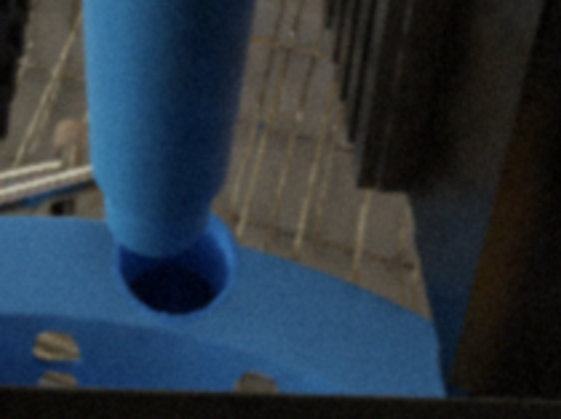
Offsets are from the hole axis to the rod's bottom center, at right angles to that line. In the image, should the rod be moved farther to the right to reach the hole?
Yes

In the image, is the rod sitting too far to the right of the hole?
No

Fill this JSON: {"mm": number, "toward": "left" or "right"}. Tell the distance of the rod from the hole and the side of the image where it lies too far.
{"mm": 4.0, "toward": "left"}

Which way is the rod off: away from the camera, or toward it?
away
